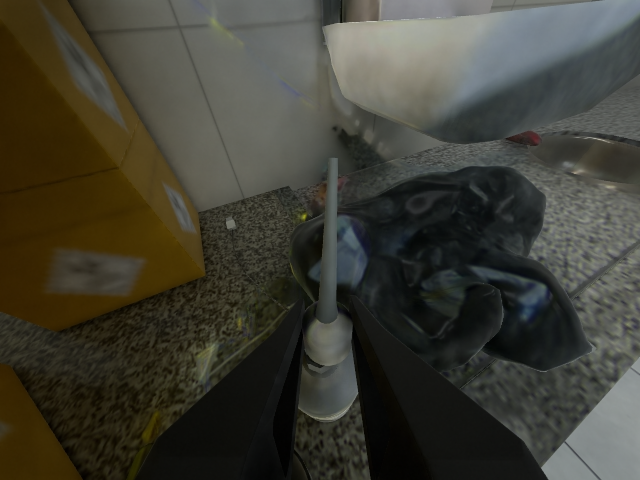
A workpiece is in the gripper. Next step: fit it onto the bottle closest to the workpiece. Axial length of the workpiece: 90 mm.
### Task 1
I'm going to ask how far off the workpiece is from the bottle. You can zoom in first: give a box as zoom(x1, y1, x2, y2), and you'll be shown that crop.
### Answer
zoom(230, 210, 410, 390)
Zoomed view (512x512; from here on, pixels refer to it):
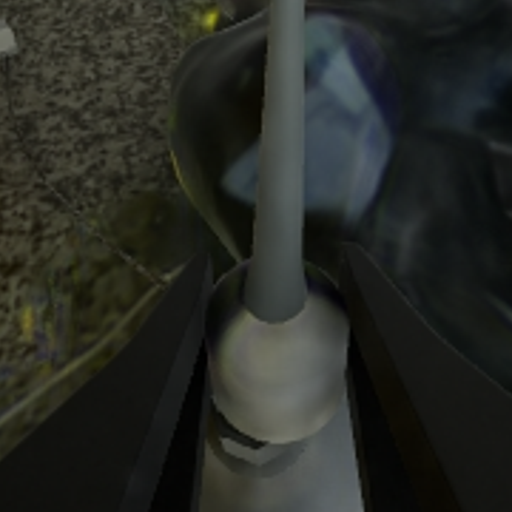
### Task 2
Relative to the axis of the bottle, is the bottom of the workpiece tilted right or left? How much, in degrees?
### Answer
2° left
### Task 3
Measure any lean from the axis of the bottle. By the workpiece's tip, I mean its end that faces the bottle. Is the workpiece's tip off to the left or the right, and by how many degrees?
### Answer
The left, 2°
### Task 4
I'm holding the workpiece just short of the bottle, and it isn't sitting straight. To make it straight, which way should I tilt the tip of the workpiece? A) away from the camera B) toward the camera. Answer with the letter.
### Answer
A
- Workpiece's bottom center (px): [277, 372]
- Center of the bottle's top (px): [254, 393]
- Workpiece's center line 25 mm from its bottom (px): [275, 287]
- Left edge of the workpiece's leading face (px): [211, 380]
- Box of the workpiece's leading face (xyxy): [211, 314, 344, 443]
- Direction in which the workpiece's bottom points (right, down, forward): [0.04, 0.83, 0.55]
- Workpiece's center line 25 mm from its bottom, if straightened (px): [274, 321]
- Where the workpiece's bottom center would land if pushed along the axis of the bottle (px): [278, 391]
